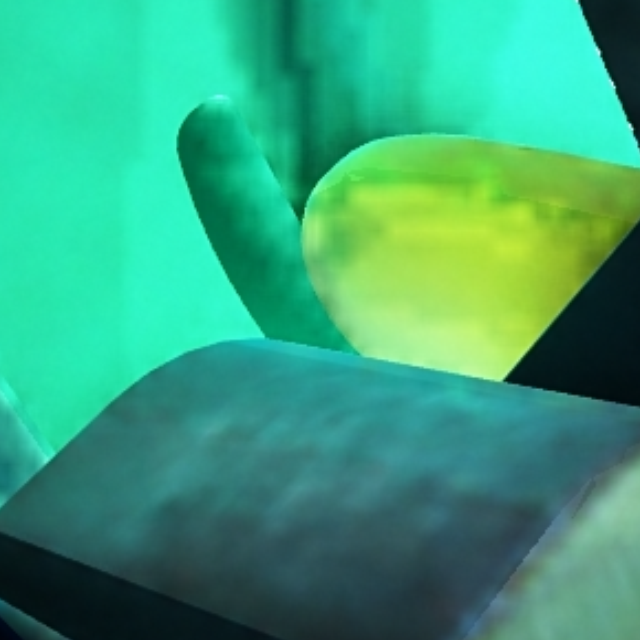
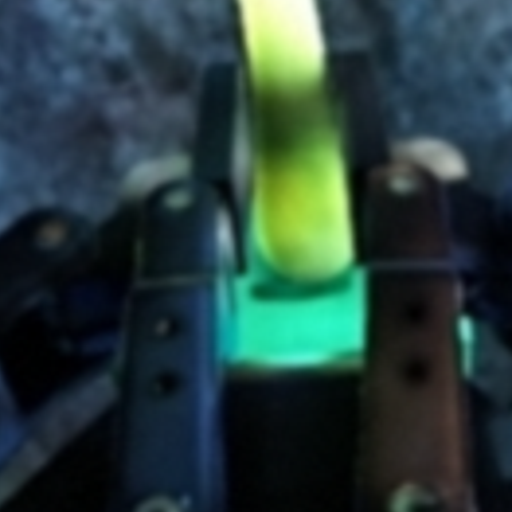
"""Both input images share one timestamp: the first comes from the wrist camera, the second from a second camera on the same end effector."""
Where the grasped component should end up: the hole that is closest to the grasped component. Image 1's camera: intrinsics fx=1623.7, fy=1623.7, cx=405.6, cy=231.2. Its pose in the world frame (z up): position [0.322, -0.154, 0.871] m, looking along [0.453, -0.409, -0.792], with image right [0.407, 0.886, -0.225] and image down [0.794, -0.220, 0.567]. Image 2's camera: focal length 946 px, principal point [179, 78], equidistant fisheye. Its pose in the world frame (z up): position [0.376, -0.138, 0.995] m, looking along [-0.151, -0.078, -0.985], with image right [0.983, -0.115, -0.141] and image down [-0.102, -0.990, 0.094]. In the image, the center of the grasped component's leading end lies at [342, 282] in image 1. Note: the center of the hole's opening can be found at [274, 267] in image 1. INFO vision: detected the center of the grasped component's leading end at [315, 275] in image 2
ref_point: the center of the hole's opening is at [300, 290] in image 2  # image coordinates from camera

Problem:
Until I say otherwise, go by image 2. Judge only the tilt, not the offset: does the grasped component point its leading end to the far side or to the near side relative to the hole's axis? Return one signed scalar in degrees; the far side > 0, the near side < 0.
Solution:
1
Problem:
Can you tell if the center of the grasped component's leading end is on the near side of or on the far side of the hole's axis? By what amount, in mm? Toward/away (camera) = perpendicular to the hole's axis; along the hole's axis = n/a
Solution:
far side, 3 mm
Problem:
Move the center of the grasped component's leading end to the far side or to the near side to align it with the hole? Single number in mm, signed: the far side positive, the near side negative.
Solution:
-3
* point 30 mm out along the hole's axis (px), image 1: [639, 334]
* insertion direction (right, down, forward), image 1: [-0.65, -0.09, 0.75]
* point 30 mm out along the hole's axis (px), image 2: [286, 191]
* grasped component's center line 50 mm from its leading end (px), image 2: [282, 101]
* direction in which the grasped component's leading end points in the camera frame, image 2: [0.22, 0.79, 0.57]
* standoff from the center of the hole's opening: 1 mm
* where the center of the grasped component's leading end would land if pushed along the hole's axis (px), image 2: [316, 278]
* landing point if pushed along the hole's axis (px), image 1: [332, 281]
